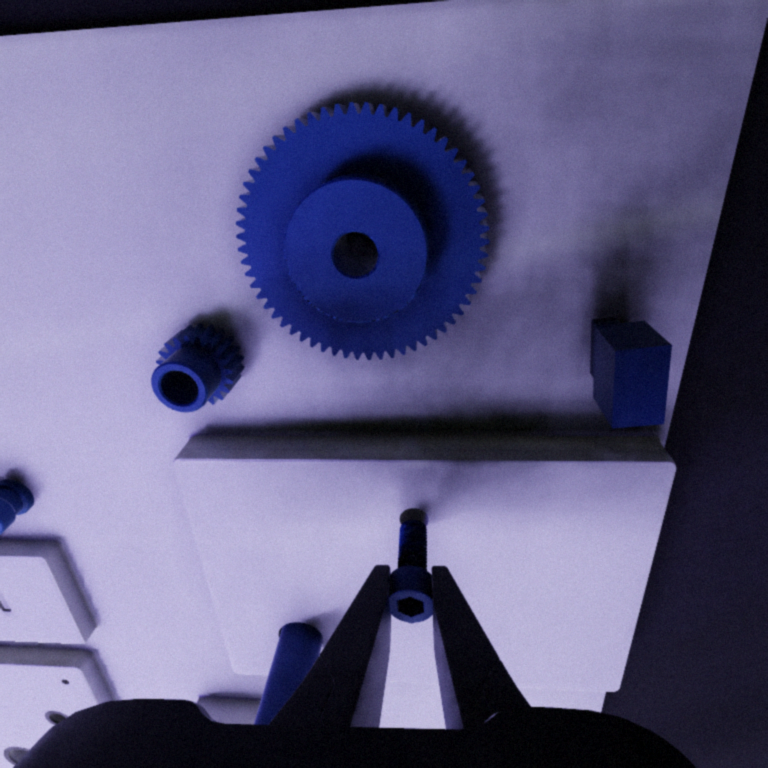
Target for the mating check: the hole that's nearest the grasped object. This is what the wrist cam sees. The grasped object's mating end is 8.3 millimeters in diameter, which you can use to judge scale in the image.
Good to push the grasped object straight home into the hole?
Yes. It's lined up and straight, so guide it straight in.
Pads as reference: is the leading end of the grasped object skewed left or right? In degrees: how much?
1 degree right
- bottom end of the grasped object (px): (413, 528)
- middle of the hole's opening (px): (414, 519)
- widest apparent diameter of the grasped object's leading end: 27 px
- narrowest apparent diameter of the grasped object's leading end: 20 px
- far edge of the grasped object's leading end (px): (412, 538)
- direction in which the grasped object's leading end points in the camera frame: [0.08, -0.46, 0.89]
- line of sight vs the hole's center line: 42 degrees
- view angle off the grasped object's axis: 43 degrees
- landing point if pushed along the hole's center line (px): (413, 519)
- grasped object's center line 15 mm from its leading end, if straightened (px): (411, 566)
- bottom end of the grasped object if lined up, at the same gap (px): (413, 528)
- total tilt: 0 degrees
